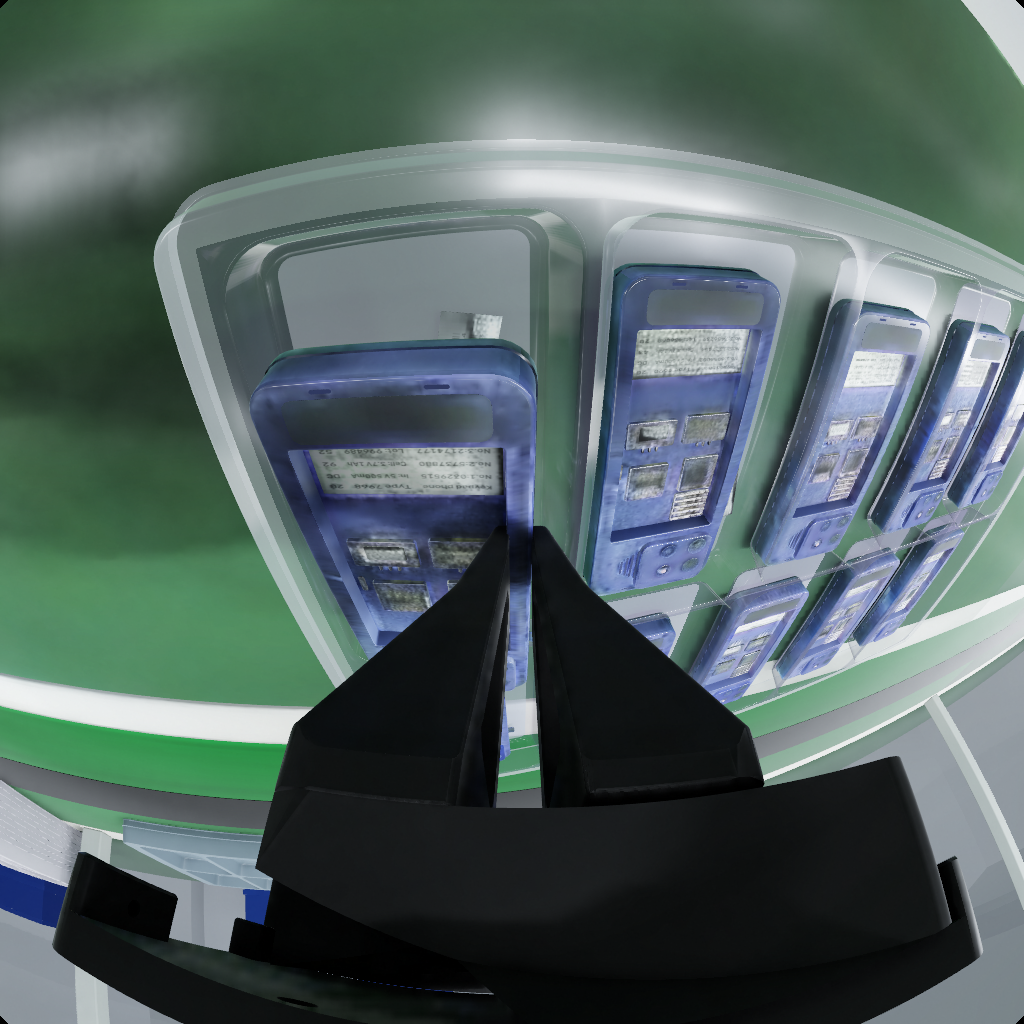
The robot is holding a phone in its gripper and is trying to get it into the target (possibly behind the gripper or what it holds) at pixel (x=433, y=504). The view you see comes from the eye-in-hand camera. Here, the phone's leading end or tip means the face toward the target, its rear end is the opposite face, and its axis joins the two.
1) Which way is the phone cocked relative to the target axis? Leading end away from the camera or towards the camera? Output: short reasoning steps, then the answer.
Leading end at (436, 551)
10 mm back along its center line: (432, 581)
If it were straight, that would be at (440, 578)
The difference has a component of 2.7 px away from the camera
At about 2.52 px/mm, that's 2.7 / 2.52 = 1.1 mm
Its rear end leans asin(1.1 / 10) = 6° that way, so its leading end points towards the camera
Answer: towards
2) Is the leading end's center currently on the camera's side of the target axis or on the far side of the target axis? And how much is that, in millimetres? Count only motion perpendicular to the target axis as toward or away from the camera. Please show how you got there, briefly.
Leading end at (436, 551), target at (433, 504)
Gap along the axis ≈ 13.8 mm
Pushed straight in, it lands at (432, 518)
Its miss has a component of 14.1 px away from the camera
Scale that way ≈ 2.6 px/mm
Offset = 14.1 / 2.6 = 5.4 mm
Answer: 5.4 mm to the far side
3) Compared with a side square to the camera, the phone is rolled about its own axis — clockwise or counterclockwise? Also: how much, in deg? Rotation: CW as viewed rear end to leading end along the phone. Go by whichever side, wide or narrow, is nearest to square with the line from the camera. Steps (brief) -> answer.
Across its leading end, its midline runs from (339, 549) to (541, 553)
Square to the camera, that would run from (335, 535) to (537, 566)
So it's rolled about 12° counterclockwise
Answer: 12° counterclockwise
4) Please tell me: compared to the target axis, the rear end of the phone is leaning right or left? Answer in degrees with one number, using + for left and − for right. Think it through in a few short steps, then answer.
Leading end at (436, 551)
10 mm back along its center line: (432, 581)
If it were straight, that would be at (440, 578)
The difference has a component of 8.2 px left
At about 3.81 px/mm, that's 8.2 / 3.81 = 2.2 mm
Its rear end leans asin(2.2 / 10) = 13° that way, so its leading end points right
Answer: 13
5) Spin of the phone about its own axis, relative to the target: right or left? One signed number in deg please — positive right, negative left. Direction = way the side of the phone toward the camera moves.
0
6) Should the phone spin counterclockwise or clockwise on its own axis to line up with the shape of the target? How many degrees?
0°
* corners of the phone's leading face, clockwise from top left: (264, 349), (551, 335), (534, 656), (386, 651)
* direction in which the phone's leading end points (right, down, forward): [0.02, -0.74, 0.68]
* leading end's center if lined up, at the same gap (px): (437, 537)
